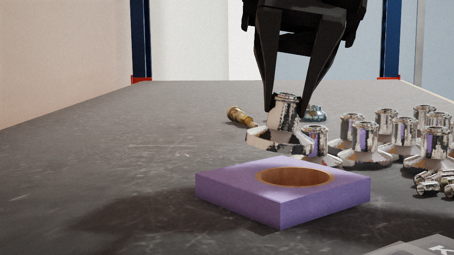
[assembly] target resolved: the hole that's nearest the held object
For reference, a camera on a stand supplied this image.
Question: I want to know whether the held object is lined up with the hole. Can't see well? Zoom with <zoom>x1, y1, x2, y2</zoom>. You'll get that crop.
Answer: <zoom>180, 50, 380, 250</zoom>
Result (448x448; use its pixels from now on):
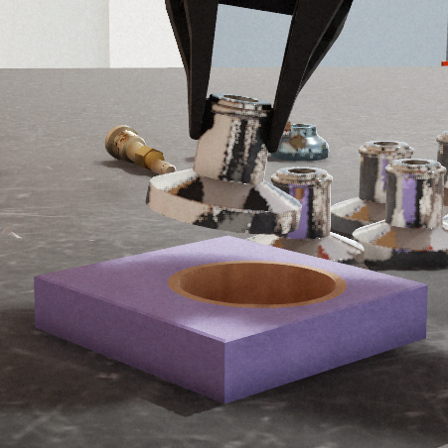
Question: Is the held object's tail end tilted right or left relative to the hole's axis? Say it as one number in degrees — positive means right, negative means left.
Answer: 9
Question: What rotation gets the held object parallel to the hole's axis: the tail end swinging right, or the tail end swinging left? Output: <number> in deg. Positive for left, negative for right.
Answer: 9
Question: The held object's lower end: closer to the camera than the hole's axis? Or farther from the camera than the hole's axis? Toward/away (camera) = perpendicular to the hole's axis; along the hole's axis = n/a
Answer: farther
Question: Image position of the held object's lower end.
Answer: (221, 213)
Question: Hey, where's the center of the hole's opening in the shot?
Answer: (256, 282)
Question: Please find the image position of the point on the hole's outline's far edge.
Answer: (255, 262)
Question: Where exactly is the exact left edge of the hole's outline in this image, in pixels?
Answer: (178, 281)
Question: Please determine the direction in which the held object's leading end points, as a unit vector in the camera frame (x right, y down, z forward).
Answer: [-0.15, 0.97, 0.19]
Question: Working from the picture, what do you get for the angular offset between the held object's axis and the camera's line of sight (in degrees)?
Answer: 78
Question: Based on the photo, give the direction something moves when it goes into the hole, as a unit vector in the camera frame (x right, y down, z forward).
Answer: [0.02, 0.98, 0.18]
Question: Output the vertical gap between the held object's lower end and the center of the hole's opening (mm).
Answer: 25
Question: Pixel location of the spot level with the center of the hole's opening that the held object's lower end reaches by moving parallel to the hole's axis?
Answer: (221, 279)
